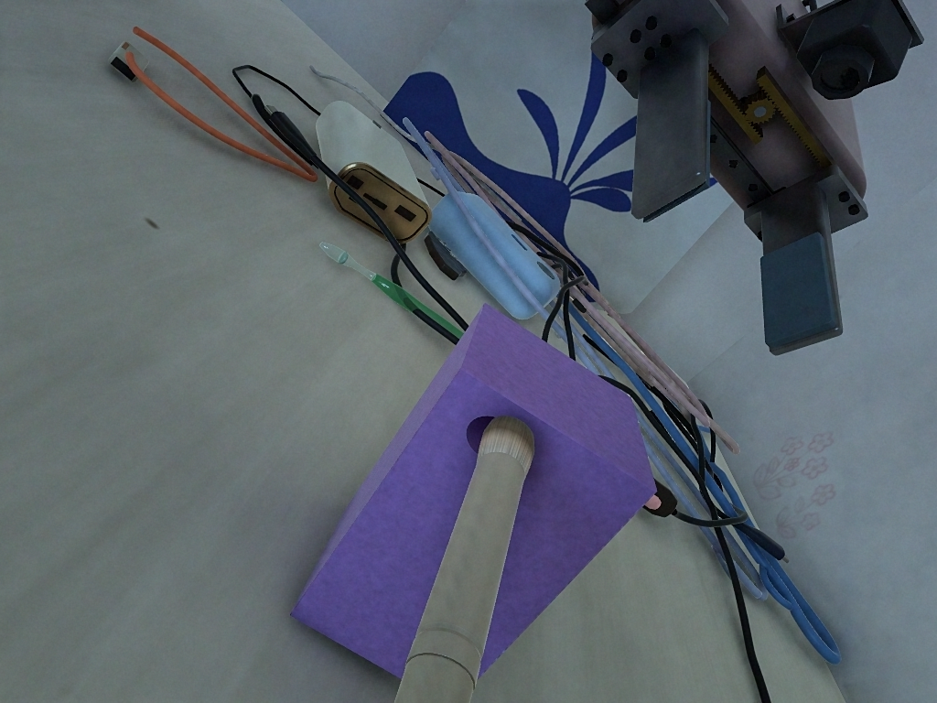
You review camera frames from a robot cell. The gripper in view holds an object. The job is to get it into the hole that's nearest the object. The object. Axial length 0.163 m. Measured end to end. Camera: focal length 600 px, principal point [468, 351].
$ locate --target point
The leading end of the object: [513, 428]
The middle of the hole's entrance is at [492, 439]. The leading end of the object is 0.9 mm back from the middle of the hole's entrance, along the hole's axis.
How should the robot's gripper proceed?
Swing the object's tail end 5 degrees right and 8 degrees closer to the camera, pivoting on its leading end. Move the object 3.5 mm left and 3.6 mm farther from the camera. Then slide it straight in.
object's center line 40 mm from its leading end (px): [462, 600]
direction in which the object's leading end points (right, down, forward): [0.23, -0.47, 0.85]
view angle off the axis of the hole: 30 degrees
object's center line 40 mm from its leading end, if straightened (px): [493, 576]
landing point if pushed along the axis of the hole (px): [513, 426]
